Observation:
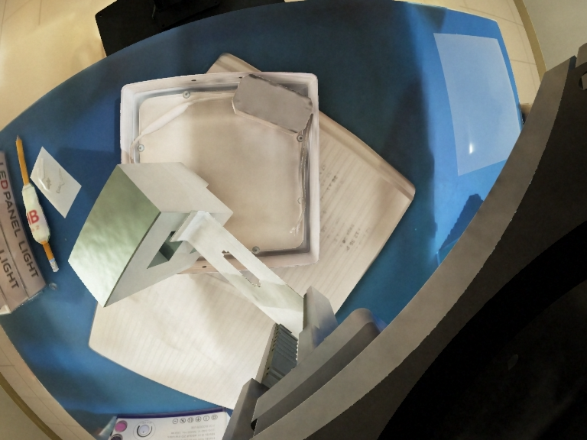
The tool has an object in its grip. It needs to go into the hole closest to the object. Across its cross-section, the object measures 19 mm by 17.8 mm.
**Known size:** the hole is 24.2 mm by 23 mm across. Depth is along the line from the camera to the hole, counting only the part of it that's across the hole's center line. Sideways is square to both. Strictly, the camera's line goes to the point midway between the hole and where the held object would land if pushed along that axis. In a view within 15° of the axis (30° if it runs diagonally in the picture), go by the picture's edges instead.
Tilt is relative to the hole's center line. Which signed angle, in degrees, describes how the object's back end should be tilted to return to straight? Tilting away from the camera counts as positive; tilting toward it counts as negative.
+3°
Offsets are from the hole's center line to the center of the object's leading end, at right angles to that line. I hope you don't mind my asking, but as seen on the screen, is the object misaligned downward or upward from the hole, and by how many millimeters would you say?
Upward, 14.7 mm
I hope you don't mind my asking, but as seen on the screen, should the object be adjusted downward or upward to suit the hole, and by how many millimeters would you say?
Downward, 14.7 mm
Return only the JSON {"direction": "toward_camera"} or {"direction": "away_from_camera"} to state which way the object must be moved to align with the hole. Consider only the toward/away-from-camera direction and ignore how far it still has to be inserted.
{"direction": "away_from_camera"}
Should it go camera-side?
No.
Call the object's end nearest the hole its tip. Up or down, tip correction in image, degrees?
Down 2°
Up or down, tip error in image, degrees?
Up 2°
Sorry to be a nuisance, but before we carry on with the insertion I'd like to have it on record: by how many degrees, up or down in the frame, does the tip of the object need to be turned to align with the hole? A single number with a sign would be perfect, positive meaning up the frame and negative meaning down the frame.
-2°
